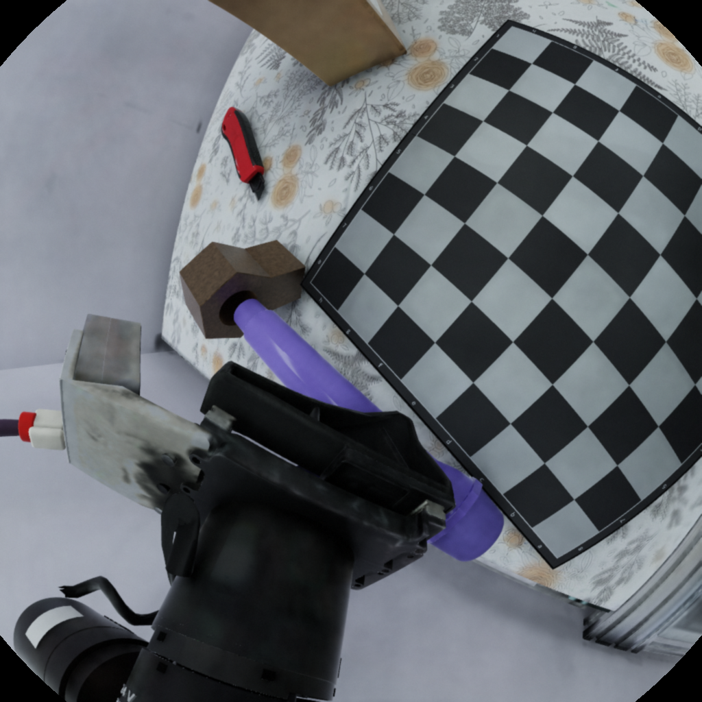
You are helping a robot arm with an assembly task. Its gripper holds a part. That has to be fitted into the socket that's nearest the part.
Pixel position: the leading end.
(246, 311)
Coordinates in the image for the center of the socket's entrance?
(238, 308)
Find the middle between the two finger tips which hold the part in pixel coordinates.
(373, 430)
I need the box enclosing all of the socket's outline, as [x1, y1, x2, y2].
[219, 290, 257, 325]
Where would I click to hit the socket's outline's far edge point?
(246, 319)
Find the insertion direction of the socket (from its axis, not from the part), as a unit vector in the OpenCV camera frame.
[-0.65, -0.67, 0.36]
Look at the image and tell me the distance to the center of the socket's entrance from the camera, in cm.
25.4 cm
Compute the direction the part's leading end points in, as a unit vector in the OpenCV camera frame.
[-0.70, -0.63, 0.35]
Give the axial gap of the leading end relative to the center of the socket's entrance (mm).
7 mm
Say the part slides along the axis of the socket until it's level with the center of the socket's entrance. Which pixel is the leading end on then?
(242, 305)
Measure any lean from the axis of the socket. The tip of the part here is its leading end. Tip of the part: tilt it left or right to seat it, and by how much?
Right by 4°
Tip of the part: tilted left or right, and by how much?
Left by 4°
